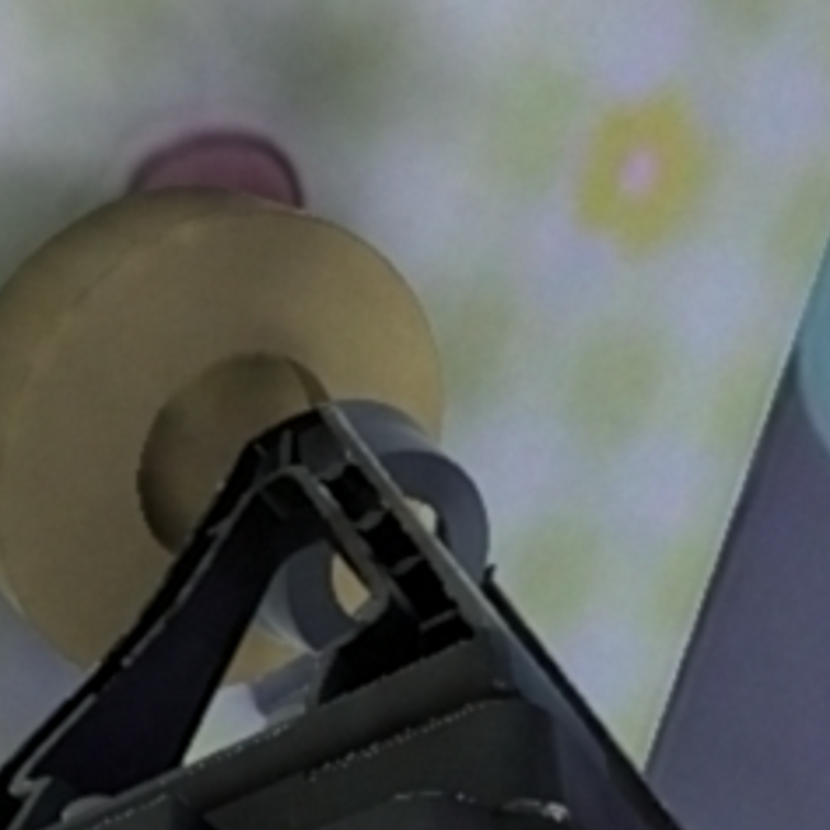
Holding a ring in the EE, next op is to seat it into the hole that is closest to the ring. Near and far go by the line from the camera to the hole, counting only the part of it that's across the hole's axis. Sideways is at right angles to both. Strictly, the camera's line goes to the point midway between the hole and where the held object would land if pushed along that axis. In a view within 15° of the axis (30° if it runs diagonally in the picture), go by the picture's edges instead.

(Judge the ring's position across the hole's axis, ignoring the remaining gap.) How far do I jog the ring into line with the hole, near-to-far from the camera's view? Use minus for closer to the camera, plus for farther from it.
+7 mm

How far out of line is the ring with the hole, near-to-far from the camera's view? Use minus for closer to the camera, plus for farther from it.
-7 mm

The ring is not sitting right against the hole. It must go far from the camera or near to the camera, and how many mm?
Far from the camera, by 7 mm.

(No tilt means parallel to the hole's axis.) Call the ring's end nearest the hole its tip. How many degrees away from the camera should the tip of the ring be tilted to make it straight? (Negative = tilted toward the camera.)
-7°
